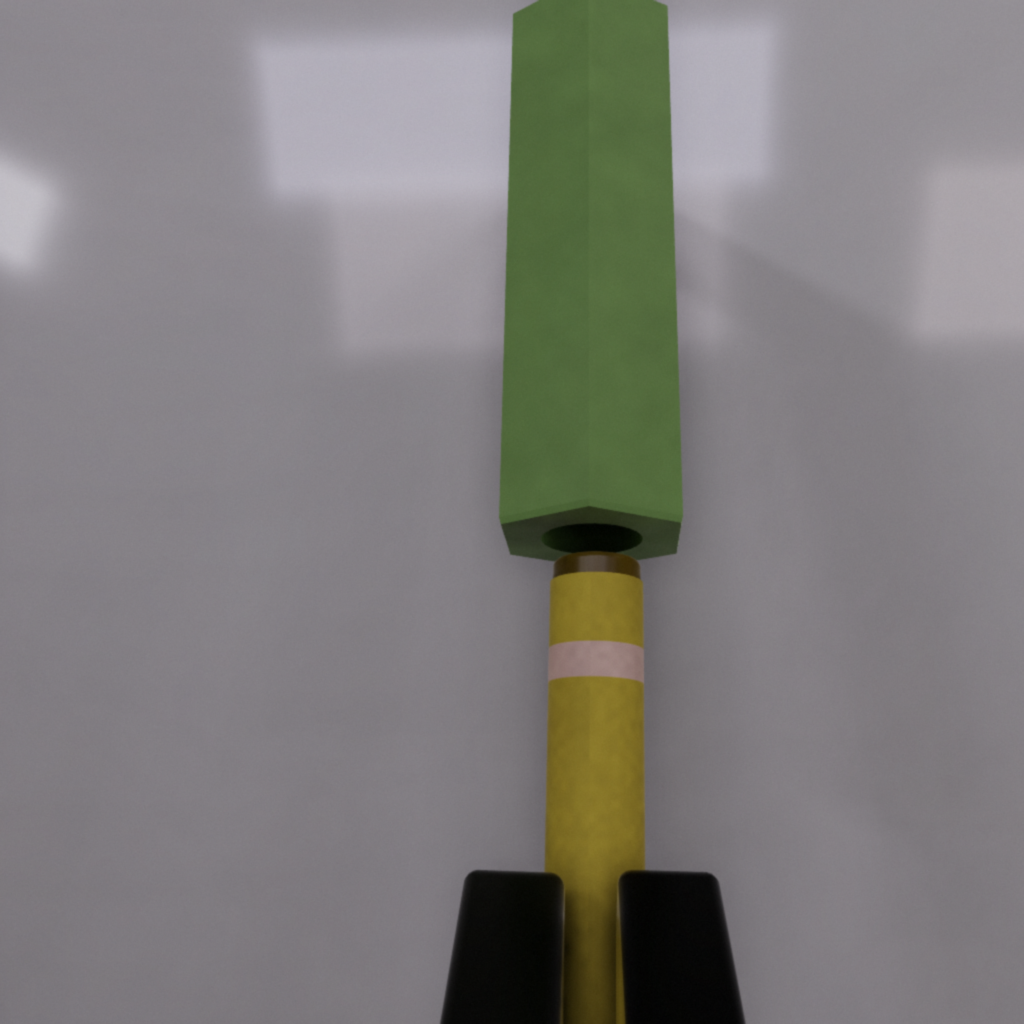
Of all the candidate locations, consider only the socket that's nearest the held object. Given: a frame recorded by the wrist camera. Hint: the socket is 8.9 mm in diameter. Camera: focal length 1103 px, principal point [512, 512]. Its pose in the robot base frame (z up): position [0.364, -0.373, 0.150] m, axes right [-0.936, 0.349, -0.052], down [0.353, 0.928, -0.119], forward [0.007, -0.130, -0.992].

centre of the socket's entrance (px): [591, 539]
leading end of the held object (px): [596, 561]
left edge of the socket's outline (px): [540, 539]
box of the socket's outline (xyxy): [541, 523, 642, 554]
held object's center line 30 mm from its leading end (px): [594, 936]
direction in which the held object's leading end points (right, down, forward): [0.03, -0.95, 0.31]
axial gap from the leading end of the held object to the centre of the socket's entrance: 3 mm
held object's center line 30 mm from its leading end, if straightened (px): [597, 937]
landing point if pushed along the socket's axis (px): [596, 531]
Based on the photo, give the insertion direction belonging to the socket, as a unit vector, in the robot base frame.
[-0.35, -0.91, -0.22]
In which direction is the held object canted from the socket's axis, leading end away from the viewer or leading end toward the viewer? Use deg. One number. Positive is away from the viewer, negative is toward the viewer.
-1
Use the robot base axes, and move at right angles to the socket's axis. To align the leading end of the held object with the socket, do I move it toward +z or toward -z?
-z
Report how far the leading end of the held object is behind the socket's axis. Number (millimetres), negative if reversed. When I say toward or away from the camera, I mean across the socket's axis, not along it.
-2
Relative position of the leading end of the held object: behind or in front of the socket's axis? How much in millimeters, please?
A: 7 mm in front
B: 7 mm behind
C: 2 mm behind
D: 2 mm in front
D
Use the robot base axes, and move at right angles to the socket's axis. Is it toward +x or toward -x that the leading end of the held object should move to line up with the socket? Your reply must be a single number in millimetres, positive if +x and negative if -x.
1
